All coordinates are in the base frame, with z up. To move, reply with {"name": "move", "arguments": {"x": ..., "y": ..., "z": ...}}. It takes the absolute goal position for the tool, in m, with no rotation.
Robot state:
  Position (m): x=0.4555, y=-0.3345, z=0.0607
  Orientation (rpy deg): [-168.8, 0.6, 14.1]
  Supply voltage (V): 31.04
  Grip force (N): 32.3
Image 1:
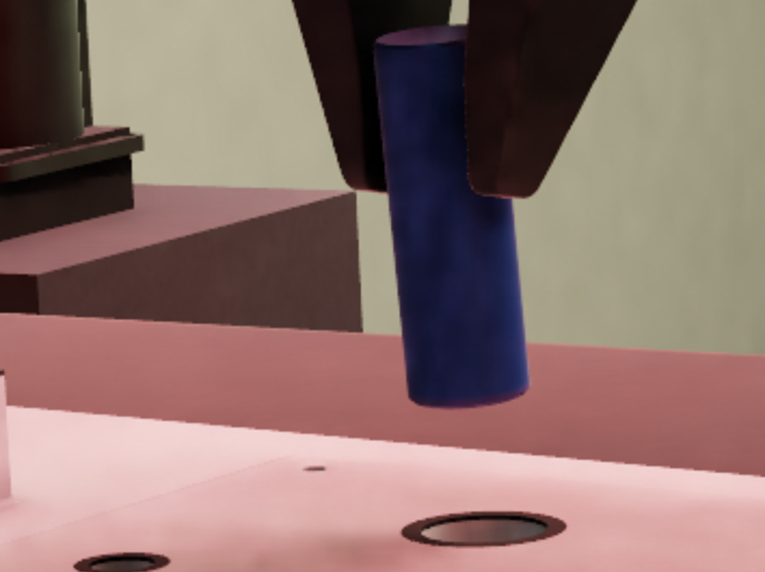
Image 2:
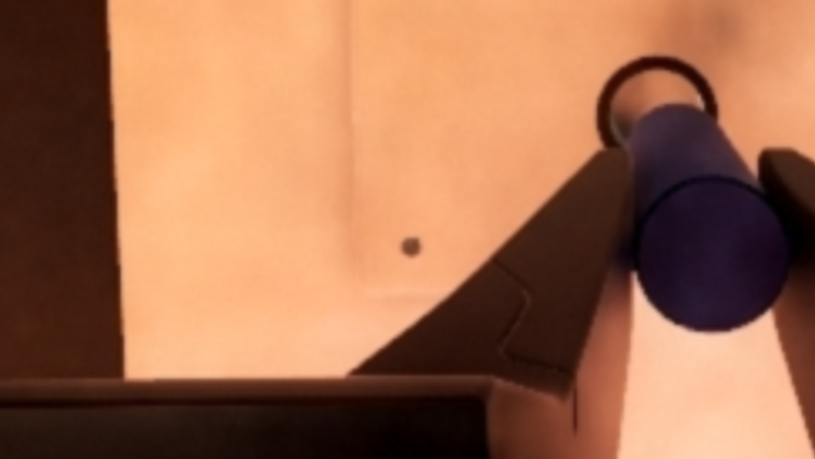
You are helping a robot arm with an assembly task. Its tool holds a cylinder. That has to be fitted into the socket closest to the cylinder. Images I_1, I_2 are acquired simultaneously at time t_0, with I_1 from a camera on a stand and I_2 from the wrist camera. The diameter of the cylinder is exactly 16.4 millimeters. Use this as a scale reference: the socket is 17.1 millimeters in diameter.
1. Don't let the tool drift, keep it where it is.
{"name": "move", "arguments": {"x": 0.4555, "y": -0.3345, "z": 0.0607}}
